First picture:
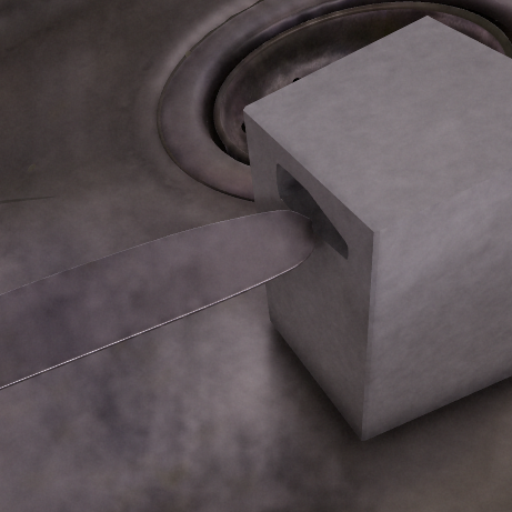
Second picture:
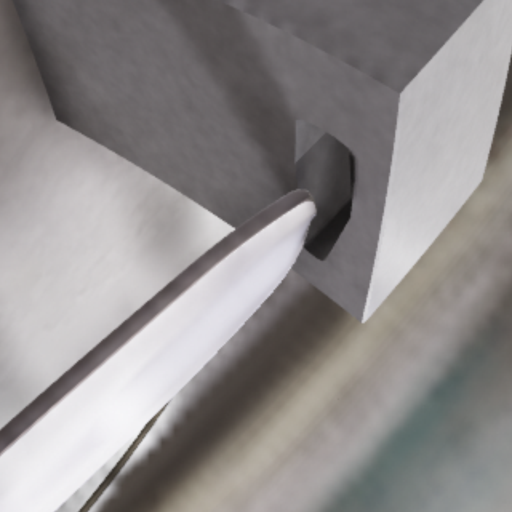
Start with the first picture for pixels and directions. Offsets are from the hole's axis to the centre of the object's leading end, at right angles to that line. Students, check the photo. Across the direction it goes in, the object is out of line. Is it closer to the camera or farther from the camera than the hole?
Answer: Closer
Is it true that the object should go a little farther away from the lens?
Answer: Yes
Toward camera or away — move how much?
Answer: 0.6 mm away from the camera.
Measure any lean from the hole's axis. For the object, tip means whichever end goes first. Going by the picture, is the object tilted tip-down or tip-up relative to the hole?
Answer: tip-down
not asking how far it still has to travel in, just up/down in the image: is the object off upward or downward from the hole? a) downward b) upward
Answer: a
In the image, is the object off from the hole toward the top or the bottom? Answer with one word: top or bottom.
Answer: bottom
